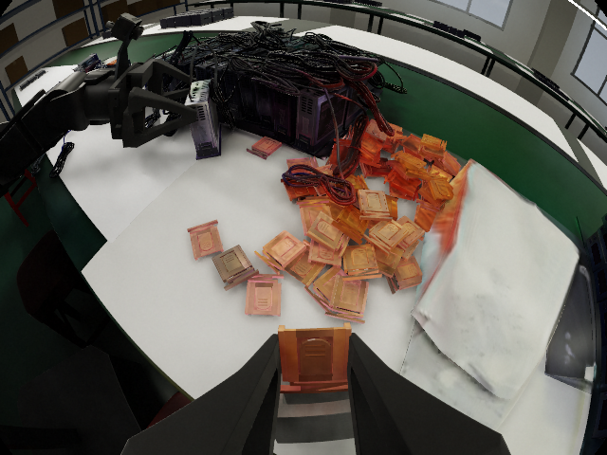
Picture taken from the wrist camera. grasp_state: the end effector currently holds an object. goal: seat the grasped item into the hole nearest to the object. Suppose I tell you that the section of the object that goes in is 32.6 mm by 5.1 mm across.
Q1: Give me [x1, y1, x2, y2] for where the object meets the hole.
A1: [240, 295, 400, 455]
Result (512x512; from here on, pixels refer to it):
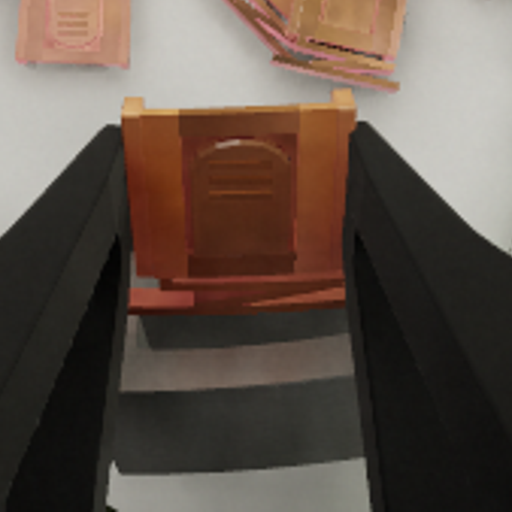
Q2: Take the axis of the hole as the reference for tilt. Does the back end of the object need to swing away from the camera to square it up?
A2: No
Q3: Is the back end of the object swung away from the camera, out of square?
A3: Yes
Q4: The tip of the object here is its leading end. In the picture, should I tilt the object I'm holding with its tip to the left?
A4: No
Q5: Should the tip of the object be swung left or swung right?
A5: It should be swung right.
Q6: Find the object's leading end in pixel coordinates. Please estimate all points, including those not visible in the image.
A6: (241, 305)
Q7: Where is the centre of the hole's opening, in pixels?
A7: (256, 322)
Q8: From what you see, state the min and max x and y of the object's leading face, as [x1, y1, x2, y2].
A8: [127, 288, 355, 315]
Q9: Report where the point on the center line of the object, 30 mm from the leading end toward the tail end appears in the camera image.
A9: (239, 143)
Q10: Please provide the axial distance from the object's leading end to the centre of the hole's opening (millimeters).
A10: 5.2 mm
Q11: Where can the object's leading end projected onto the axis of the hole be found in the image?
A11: (253, 304)
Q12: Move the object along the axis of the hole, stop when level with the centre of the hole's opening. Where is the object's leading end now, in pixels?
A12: (244, 323)
